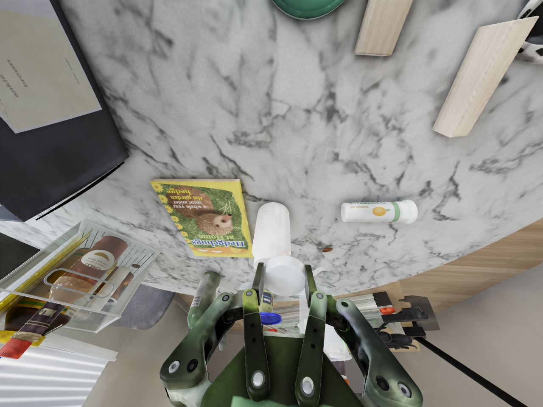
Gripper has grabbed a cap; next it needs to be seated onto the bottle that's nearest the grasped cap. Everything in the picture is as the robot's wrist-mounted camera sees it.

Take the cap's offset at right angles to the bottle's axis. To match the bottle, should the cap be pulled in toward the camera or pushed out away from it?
Pushed out
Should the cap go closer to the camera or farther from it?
Farther
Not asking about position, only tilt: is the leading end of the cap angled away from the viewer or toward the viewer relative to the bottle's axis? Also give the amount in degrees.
away, 16.6°
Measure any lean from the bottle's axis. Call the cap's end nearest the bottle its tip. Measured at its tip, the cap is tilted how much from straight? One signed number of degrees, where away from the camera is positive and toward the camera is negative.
+16.6°
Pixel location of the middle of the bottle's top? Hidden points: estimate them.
(270, 266)
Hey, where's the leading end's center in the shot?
(284, 271)
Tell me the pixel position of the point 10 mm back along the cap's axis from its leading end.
(284, 279)
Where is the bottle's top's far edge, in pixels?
(270, 274)
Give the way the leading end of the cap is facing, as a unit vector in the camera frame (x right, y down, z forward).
[0.08, -0.41, 0.91]
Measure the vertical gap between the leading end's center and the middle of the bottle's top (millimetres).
10 mm
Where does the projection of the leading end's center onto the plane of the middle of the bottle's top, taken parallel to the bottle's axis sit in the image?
(284, 263)
